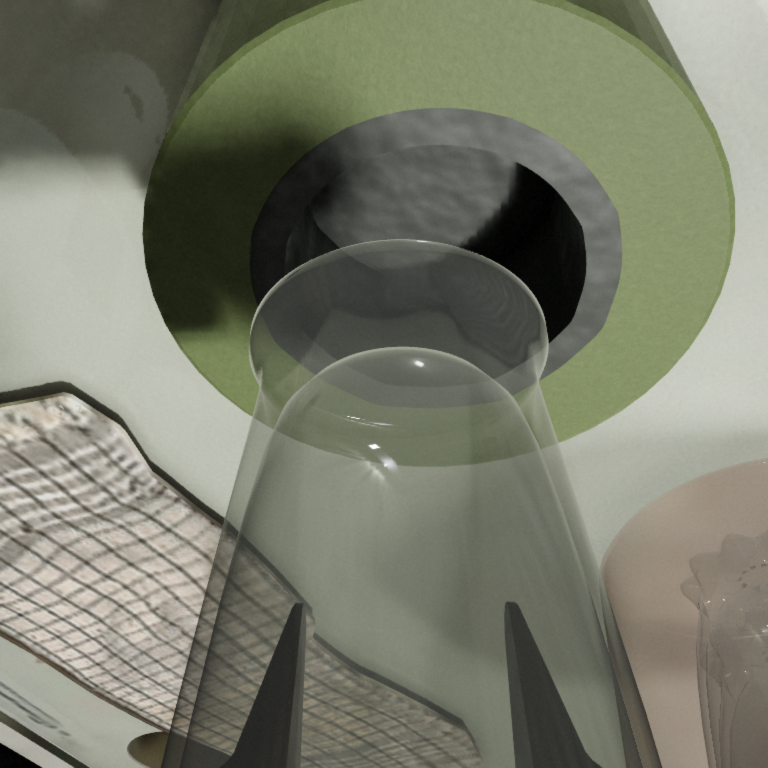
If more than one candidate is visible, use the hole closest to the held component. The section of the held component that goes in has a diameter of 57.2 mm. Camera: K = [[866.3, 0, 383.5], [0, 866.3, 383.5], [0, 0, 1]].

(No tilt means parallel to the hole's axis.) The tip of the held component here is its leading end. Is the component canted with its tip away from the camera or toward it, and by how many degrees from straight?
Tip toward the camera, 8°

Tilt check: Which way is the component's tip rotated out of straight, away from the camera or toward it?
The tip is rotated 8° toward the camera.

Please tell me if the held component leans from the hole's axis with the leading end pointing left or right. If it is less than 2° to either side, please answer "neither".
neither

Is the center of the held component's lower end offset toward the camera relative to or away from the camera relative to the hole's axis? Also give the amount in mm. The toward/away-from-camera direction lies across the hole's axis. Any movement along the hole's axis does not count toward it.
away, 5.4 mm

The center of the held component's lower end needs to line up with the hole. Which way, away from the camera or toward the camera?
toward

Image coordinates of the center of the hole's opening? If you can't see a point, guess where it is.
(434, 282)

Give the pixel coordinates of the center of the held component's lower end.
(398, 340)

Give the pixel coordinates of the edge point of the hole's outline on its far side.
(434, 389)

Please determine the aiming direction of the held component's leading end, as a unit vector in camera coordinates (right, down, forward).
[-0.01, -0.79, 0.61]

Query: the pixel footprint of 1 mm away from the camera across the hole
4.0

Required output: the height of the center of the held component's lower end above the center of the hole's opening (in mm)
11.4 mm

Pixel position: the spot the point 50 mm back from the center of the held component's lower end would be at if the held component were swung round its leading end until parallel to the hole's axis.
(396, 556)

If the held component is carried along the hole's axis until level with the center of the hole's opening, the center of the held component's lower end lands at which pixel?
(398, 303)
